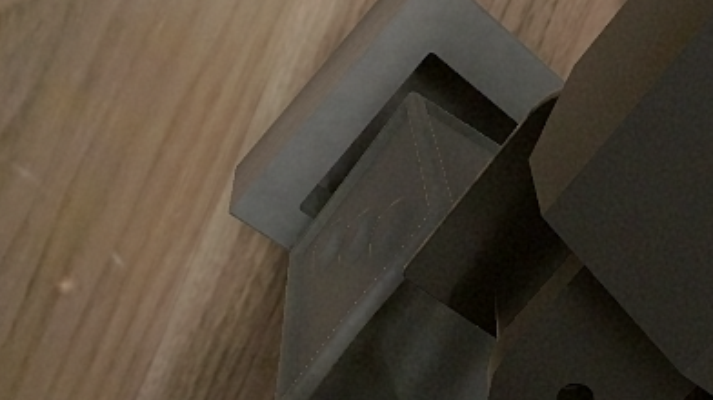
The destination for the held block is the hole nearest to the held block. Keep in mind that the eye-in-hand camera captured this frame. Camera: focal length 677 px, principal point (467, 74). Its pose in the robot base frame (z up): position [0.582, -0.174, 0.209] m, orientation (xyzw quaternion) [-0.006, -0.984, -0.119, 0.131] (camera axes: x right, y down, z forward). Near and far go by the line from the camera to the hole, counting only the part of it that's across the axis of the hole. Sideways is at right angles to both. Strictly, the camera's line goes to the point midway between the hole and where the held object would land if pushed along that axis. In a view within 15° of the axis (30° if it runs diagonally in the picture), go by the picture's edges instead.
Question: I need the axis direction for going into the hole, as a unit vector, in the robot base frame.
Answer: [0.00, 0.00, -1.00]

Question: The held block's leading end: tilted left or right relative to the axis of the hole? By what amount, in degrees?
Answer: 7° right

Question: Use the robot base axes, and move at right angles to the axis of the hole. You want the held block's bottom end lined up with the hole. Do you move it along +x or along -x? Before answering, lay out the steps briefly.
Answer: Move right ≈ 5.6 mm, along [-0.90, -0.44, 0.00]
Move to the far side ≈ -1.5 mm, along [-0.44, 0.90, 0.00]
x: 5.6 × -0.9 + -1.5 × -0.44 = -4.4 mm
=> -x

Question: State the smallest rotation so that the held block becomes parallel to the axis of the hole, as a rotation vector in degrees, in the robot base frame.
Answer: [7, -5, 0]

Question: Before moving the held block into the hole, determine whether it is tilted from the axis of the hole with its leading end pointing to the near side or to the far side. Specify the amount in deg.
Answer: 4° to the near side

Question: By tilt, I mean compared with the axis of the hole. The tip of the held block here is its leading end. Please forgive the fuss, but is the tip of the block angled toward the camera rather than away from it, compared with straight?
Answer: Yes

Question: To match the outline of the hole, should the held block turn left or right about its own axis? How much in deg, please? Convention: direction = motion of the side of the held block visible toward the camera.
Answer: 6° right

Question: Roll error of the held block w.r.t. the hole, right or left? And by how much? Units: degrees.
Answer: 6° left

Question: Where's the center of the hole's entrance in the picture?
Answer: (439, 186)

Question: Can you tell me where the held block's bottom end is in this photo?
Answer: (434, 220)

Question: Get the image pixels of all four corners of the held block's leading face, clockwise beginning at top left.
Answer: (411, 87), (574, 191), (455, 333), (287, 252)

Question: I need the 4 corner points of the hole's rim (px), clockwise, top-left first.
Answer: (430, 50), (569, 166), (447, 308), (296, 208)

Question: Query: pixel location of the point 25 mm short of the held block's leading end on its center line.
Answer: (449, 280)

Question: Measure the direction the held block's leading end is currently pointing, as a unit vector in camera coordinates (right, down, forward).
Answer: [-0.18, -0.35, 0.92]

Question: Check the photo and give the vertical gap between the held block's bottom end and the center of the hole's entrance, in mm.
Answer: 13.4

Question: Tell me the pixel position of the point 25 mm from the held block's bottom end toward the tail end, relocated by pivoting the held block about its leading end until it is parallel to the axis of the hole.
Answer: (458, 268)

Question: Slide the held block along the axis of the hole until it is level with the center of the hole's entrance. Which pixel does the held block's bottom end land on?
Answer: (424, 200)
